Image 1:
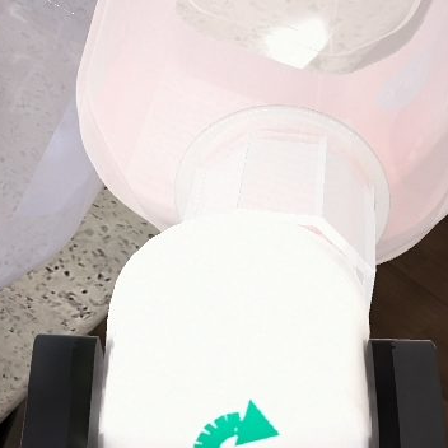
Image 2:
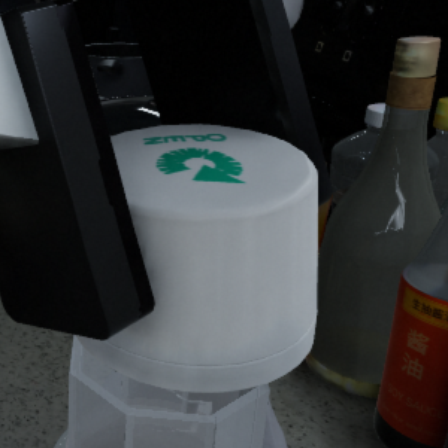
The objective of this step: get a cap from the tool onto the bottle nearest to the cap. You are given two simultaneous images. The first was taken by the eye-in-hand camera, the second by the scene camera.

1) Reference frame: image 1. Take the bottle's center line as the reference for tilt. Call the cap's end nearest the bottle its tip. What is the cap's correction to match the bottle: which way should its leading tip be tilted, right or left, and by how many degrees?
Right, 6 degrees
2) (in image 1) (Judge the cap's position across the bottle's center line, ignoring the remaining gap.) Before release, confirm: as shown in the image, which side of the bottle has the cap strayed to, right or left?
Left
